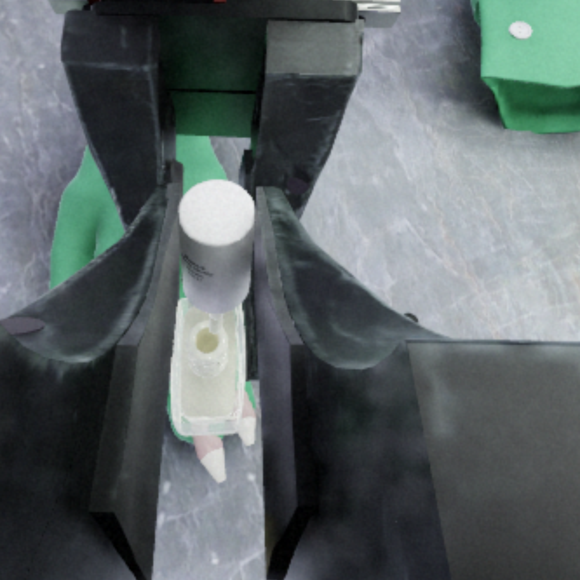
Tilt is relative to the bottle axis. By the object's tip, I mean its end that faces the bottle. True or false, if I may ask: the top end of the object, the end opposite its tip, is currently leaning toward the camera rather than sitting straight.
False
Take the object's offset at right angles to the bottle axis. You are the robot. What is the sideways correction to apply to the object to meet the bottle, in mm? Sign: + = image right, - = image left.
-2 mm
